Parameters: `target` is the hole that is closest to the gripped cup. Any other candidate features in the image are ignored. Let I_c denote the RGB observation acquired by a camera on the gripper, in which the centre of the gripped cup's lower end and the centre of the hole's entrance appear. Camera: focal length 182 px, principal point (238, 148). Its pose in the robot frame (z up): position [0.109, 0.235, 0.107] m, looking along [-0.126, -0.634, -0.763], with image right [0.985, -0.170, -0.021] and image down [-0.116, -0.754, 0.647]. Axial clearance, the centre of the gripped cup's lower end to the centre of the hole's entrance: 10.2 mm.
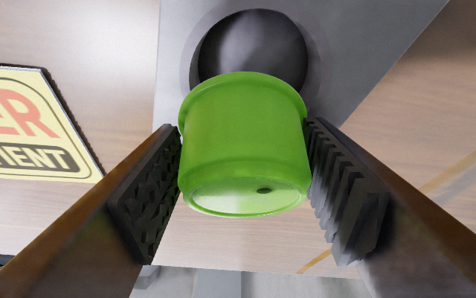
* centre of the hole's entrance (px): (253, 89)
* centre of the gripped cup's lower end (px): (242, 127)
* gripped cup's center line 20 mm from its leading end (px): (243, 170)
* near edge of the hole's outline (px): (252, 8)
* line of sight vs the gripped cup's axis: 48°
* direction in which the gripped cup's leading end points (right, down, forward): [-0.01, -0.82, 0.57]
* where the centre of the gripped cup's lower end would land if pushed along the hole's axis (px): (242, 114)
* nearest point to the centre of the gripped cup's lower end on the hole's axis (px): (255, 100)
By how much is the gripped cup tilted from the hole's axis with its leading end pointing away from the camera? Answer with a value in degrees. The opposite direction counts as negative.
-15
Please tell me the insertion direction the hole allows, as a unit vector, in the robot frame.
[0.00, 0.00, -1.00]
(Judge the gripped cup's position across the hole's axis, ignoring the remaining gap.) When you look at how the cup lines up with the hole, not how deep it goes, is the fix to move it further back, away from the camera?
No
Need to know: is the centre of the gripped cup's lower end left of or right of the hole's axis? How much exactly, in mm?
left, 5.5 mm
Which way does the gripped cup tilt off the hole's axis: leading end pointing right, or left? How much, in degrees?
left, 1°
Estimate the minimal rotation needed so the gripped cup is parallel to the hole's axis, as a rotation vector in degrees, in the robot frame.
[-15, 1, 0]
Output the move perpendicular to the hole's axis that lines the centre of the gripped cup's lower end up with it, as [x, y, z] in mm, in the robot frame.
[6.5, 10.6, 0.0]
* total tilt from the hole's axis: 15°
